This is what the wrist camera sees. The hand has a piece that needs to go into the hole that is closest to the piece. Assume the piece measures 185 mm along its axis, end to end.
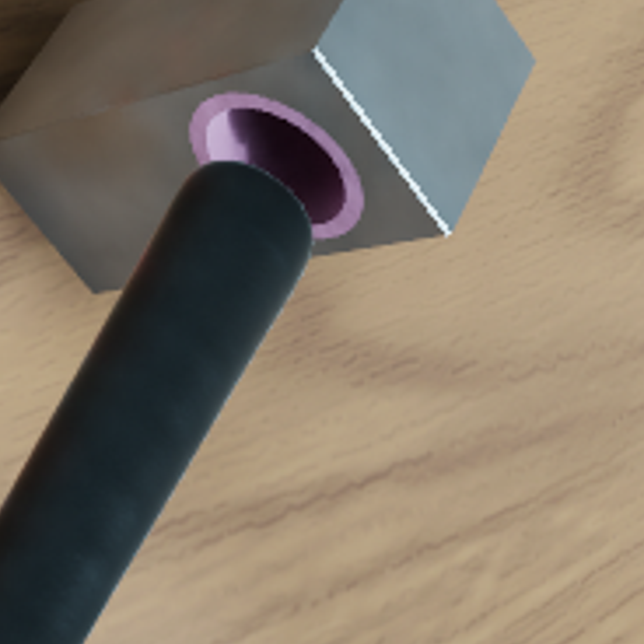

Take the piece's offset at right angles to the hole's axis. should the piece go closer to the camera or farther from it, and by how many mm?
farther from the camera, 4 mm
